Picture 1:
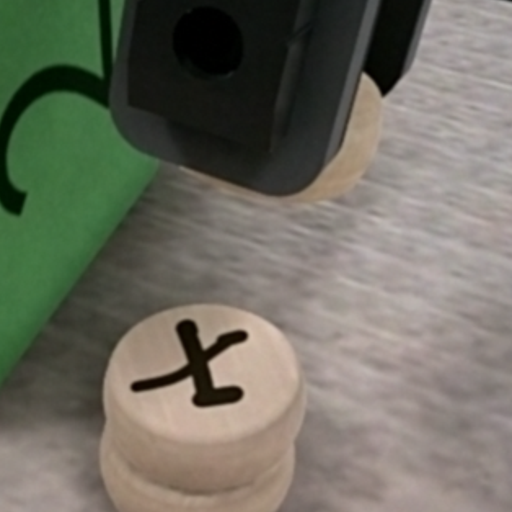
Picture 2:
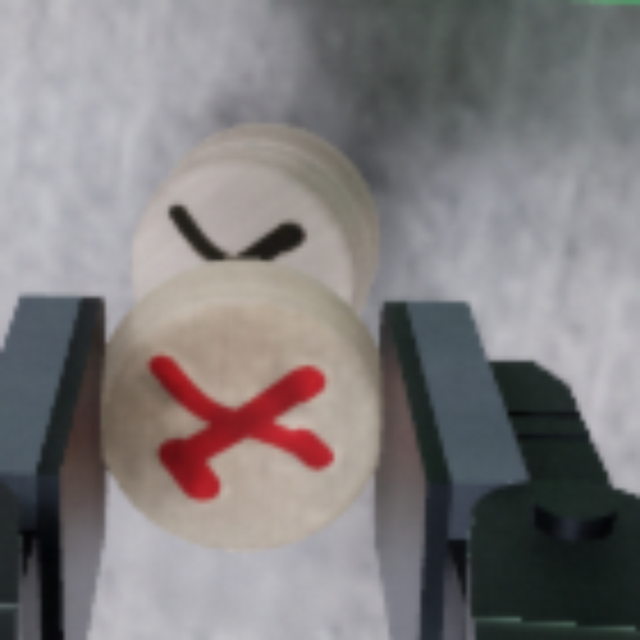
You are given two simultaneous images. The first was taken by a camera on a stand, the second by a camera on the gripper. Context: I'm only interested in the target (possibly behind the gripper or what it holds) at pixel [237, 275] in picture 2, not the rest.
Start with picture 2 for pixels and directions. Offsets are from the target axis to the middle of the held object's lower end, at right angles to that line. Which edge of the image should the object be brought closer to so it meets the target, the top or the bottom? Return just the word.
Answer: top

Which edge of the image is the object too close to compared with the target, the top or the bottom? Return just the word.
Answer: bottom

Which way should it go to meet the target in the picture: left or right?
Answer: Left

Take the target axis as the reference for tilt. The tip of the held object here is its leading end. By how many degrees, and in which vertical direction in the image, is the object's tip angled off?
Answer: 8.6° up

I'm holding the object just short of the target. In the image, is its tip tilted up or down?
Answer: Up

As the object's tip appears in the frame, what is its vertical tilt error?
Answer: Tip tilted up

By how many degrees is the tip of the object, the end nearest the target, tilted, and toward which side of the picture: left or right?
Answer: 14.7° to the left

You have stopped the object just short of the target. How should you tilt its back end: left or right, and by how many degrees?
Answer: Left, 14.7°

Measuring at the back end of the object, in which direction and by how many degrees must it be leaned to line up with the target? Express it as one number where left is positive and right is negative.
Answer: +14.7°
